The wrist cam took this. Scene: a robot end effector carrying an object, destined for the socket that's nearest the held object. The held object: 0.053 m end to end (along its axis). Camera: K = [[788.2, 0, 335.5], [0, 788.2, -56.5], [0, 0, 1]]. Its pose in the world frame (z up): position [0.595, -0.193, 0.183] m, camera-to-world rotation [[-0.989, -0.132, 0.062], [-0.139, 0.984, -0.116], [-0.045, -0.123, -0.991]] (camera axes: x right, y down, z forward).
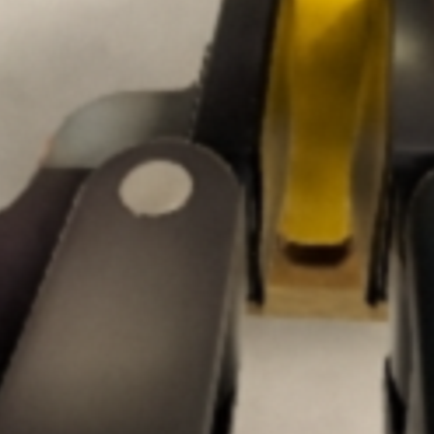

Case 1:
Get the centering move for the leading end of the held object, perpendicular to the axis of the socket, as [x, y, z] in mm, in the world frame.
[0.6, -8.1, -5.8]
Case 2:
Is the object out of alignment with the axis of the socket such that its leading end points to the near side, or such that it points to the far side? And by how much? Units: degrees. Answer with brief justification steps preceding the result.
Leading end at (316, 220)
30 mm back along its center line: (325, 87)
If it were straight, that would be at (322, 123)
The difference has a component of 38.3 px to the far side
At about 6.72 px/mm, that's 38.3 / 6.72 = 5.7 mm
Its back end leans asin(5.7 / 30) = 11° that way, so its leading end points to the near side
=> near side, 11°
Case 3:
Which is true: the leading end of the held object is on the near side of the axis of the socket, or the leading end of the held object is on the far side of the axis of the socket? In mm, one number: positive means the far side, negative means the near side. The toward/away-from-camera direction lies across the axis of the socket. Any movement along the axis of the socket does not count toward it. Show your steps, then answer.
Leading end at (316, 220), socket at (317, 234)
Gap along the axis ≈ 29.8 mm
Pushed straight in, it lands at (312, 287)
Its miss has a component of 53.4 px to the near side
Scale that way ≈ 5.37 px/mm
Offset = 53.4 / 5.37 = 9.9 mm
=> -9.9
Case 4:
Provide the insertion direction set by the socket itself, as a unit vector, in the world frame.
[0.00, 0.58, -0.81]
